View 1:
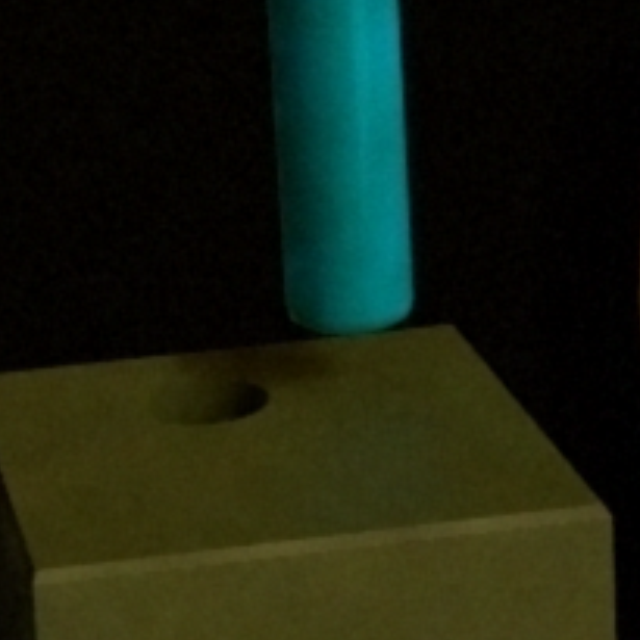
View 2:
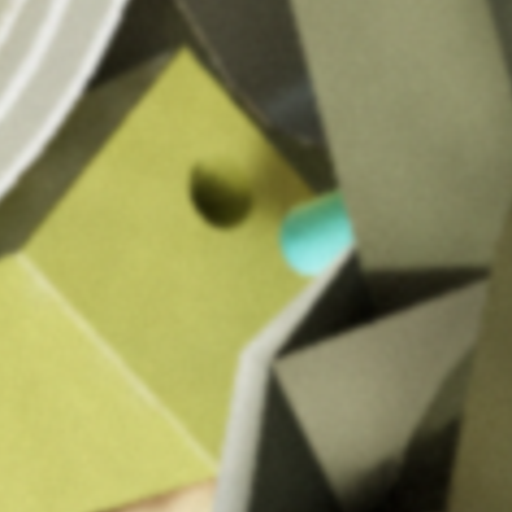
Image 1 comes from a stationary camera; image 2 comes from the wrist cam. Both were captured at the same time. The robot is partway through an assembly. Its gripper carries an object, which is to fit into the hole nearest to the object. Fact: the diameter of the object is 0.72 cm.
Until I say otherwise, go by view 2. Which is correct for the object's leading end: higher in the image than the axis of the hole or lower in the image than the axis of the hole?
lower
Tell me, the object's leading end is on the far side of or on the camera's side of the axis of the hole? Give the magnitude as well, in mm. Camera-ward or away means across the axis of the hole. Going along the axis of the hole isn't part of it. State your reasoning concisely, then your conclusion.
View 2: leading end at [303, 243], hole at [221, 191]
View 1: leading end at [350, 319], hole at [200, 401]
Let g be the gap along the axis, d the offset away from view 2's camera, and s the offset downward in view 2
s ≈ 7.8 mm
In view 2 it looks 5.6 mm out along the axis: 0.63 g + 0.78 d - 0.02 s = 5.6
In view 1 it looks 4.1 mm out along the axis: 0.94 g + 0.32 d - 0.09 s = 4.1
Solving: g = 3.6 mm, d = 4.5 mm
Answer: far side, 4.5 mm
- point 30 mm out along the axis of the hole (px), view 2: [410, 109]
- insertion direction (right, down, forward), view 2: [-0.63, 0.31, 0.72]
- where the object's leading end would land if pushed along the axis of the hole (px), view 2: [281, 251]
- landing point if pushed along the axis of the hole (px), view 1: [353, 380]
